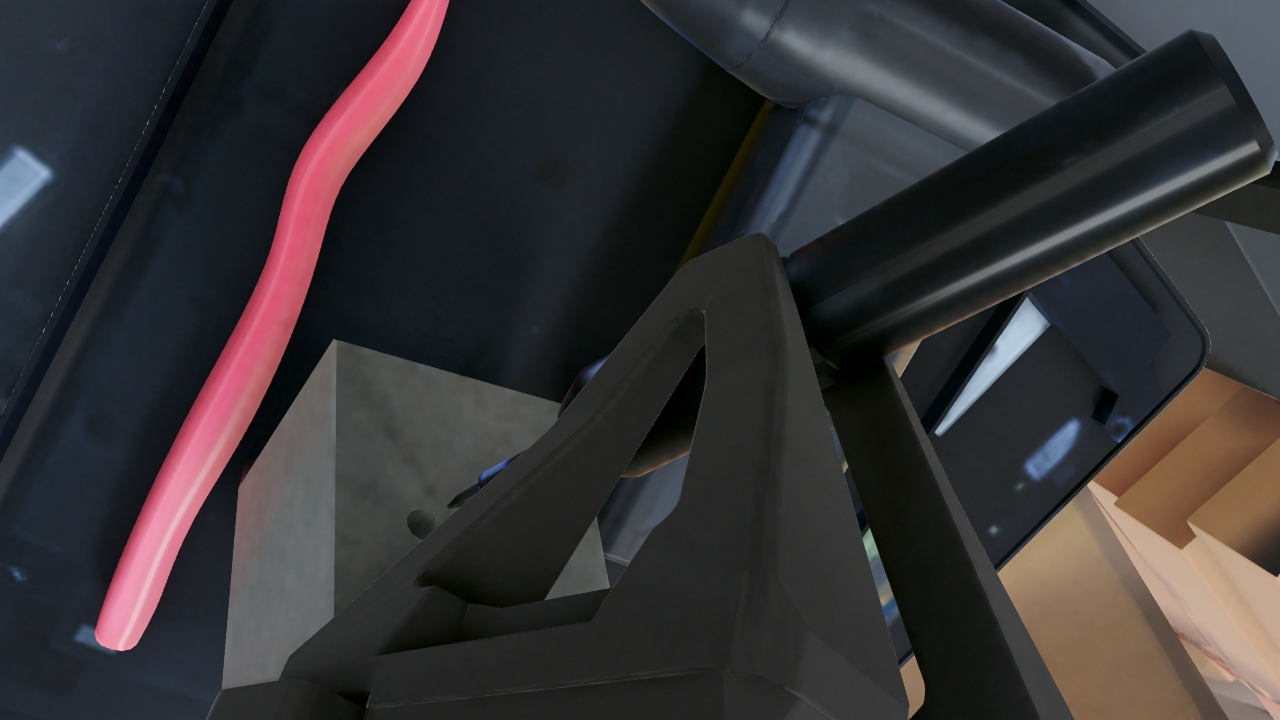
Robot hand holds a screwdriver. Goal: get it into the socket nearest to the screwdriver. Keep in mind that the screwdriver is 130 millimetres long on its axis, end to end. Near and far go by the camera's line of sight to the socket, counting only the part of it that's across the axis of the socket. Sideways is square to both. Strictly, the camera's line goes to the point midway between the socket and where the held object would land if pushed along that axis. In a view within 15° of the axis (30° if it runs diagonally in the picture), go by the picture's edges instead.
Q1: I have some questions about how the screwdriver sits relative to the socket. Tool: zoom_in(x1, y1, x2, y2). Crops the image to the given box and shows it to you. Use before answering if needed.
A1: zoom_in(380, 440, 510, 570)
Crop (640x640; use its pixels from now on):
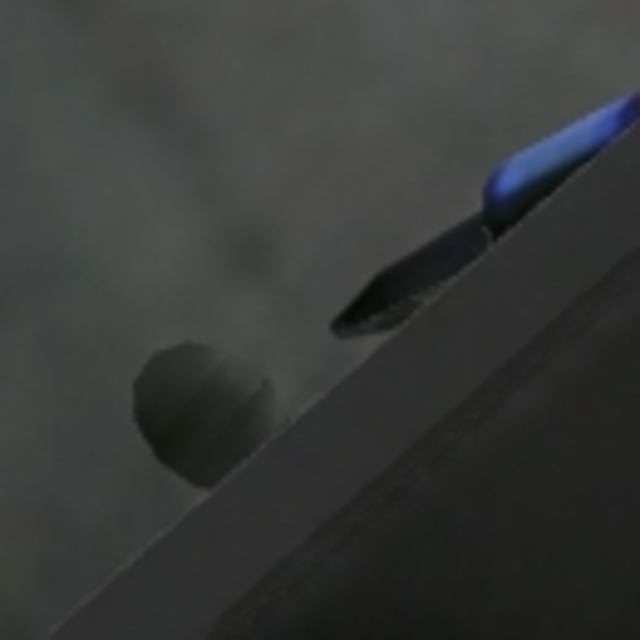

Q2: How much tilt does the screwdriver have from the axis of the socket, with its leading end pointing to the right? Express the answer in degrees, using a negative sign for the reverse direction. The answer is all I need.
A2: -16

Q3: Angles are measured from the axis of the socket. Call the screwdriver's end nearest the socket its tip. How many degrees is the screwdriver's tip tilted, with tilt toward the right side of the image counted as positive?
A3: -16°

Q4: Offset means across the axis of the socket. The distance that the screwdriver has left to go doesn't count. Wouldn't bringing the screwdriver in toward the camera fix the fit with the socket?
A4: Yes

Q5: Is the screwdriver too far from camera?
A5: Yes

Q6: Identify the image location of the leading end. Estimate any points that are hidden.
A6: [339, 329]

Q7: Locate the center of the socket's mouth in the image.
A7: [213, 418]

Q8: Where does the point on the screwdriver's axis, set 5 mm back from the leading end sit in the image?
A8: [436, 278]

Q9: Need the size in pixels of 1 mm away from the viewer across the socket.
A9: 22.4

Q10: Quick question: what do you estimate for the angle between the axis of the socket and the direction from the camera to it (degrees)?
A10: 42°

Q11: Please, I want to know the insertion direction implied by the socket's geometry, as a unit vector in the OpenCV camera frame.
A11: [-0.57, 0.62, 0.55]

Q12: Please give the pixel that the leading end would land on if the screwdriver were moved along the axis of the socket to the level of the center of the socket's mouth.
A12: [319, 352]
